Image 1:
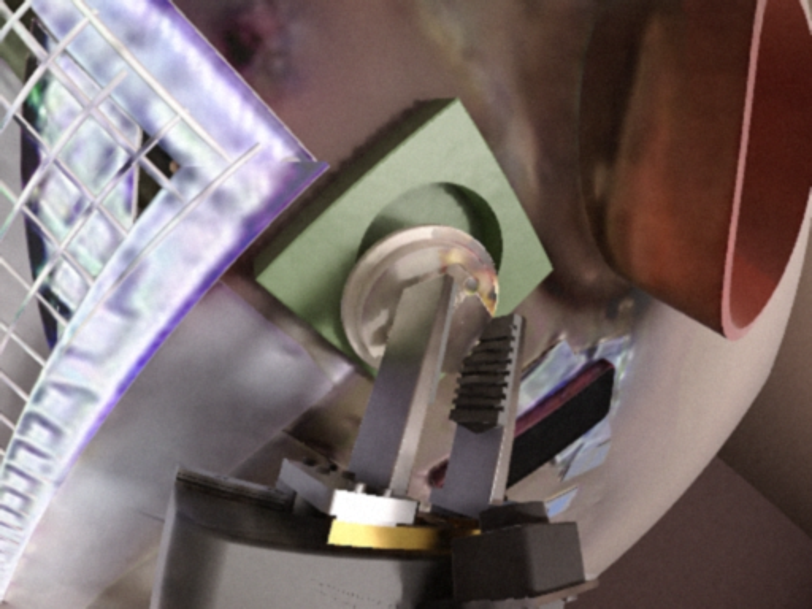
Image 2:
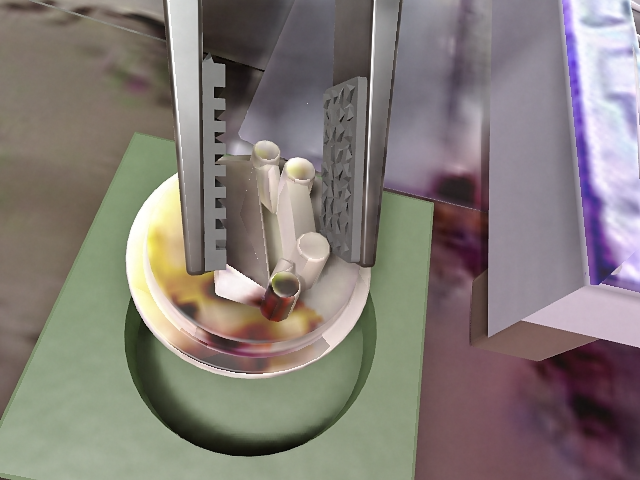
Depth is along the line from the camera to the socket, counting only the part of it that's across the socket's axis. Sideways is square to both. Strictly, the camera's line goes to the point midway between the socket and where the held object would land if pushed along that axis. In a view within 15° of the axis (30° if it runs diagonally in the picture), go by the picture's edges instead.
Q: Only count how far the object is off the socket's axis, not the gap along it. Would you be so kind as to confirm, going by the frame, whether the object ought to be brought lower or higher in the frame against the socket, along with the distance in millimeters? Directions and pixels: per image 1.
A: Higher, 15.6 mm

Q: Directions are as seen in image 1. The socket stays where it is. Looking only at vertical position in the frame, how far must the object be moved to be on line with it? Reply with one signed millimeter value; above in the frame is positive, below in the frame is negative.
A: +15.6 mm

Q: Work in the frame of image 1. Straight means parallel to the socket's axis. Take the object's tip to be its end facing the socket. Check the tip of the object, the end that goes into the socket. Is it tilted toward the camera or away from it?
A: Away from it
